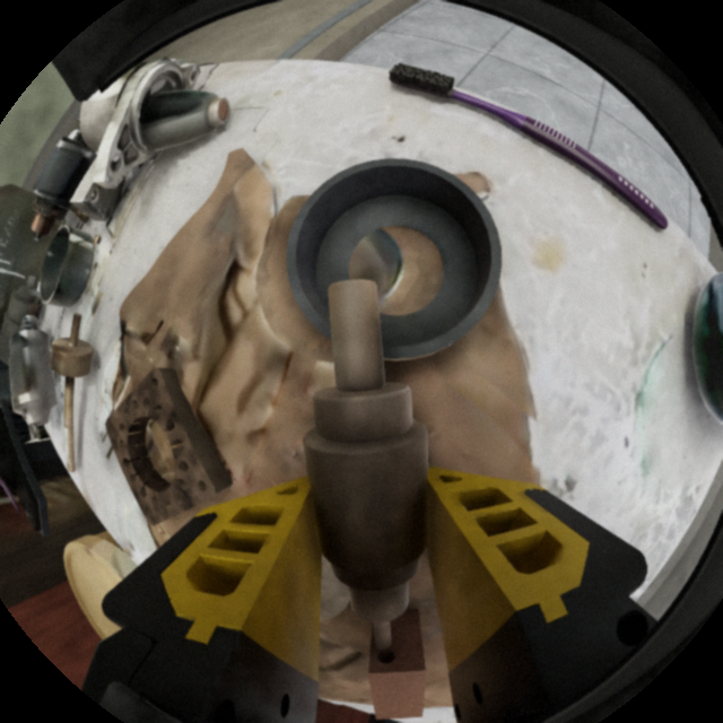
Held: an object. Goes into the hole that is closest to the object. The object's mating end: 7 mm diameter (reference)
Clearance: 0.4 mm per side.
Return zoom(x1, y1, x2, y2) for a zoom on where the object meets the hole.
zoom(320, 570, 440, 690)
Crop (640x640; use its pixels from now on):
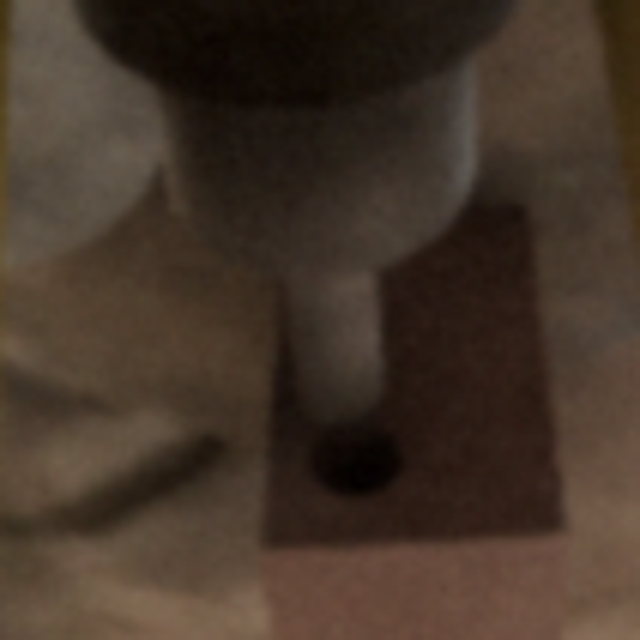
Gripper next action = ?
Swing the object's rear end 5° away from the camera, pivoting on its leading end. Move the object 0.7 mm right and 6.6 mm towards the camera. Then guide it straight in.
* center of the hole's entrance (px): (356, 461)
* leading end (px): (341, 395)
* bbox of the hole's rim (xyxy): [307, 427, 404, 495]
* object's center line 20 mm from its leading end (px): (329, 269)
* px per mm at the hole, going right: 12.6
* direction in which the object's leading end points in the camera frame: [0.08, 1.00, 0.05]
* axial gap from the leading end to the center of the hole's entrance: 1.6 mm
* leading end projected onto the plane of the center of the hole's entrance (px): (342, 405)
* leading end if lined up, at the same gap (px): (355, 451)
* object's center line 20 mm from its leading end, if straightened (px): (328, 252)
